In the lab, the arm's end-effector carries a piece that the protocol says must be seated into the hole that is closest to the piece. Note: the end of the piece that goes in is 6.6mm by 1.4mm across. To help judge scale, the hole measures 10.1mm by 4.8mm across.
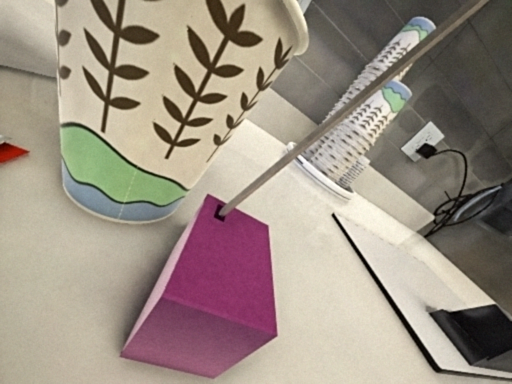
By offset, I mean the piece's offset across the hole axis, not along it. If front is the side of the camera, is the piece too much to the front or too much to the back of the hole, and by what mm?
Too much to the front, 3 mm.
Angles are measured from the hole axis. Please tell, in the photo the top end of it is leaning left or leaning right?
right
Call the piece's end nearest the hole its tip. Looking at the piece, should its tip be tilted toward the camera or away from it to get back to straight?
away
